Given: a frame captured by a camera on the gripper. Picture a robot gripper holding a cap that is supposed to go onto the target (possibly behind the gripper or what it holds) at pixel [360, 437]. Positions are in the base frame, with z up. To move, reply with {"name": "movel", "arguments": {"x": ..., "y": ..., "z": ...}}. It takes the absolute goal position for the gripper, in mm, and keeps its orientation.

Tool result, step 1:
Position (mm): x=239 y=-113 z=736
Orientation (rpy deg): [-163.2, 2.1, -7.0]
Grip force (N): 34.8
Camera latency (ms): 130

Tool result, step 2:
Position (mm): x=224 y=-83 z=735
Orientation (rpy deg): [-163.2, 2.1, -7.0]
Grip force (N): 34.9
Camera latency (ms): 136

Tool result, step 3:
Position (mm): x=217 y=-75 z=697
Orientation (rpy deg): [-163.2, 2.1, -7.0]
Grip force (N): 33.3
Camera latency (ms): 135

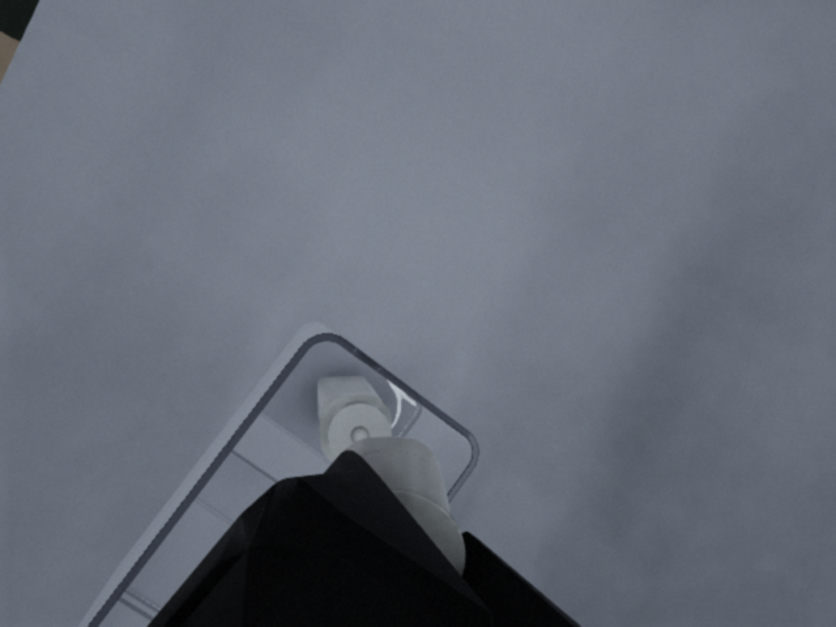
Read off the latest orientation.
[-163.2, 2.1, -7.0]

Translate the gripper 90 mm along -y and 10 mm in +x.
{"name": "movel", "arguments": {"x": 227, "y": -165, "z": 697}}
